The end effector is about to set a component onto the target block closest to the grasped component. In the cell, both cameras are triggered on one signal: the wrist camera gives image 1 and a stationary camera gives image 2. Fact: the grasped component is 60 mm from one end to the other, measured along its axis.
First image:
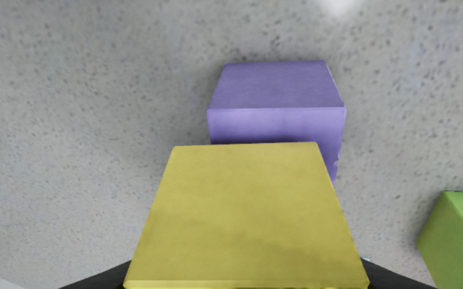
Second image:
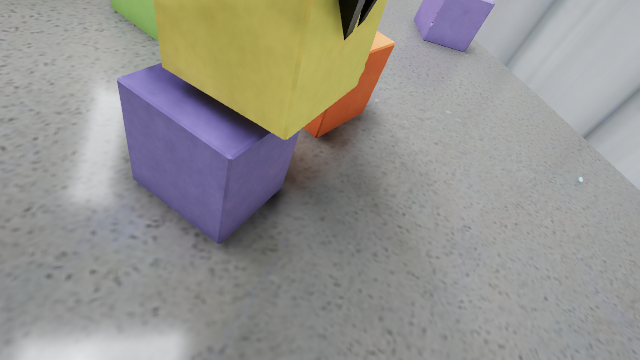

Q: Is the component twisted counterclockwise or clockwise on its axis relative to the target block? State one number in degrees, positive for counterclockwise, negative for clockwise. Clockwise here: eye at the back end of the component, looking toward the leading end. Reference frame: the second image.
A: -1
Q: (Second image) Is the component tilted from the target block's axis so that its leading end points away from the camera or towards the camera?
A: Towards
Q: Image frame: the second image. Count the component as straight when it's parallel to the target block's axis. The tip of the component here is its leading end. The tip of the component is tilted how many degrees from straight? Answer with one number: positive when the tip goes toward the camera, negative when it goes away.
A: +2°
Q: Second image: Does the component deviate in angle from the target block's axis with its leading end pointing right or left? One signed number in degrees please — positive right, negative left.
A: 4
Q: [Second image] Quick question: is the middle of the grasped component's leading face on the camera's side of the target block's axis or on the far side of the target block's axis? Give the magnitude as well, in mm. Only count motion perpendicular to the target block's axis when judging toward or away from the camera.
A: Far side, 3.5 mm
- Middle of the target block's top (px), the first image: x=274, y=159
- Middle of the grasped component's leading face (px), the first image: x=246, y=194
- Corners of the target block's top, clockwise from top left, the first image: x=205, y=109, x=348, y=107, x=333, y=201, x=217, y=198
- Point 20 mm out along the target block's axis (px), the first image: x=274, y=190
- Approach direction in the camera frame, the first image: [0.11, -0.56, 0.82]
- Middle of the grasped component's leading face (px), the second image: x=268, y=77
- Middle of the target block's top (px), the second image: x=220, y=91
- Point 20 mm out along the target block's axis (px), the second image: x=224, y=44
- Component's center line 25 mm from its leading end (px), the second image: x=276, y=12
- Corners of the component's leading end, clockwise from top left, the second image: x=160, y=68, x=257, y=31, x=359, y=84, x=285, y=143
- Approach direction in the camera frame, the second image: [-0.28, 0.65, 0.71]
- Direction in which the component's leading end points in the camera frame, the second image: [-0.21, 0.68, 0.71]
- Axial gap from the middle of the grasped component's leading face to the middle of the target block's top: 8.8 mm
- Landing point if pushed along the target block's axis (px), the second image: x=264, y=95
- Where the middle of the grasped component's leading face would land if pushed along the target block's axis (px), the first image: x=247, y=181
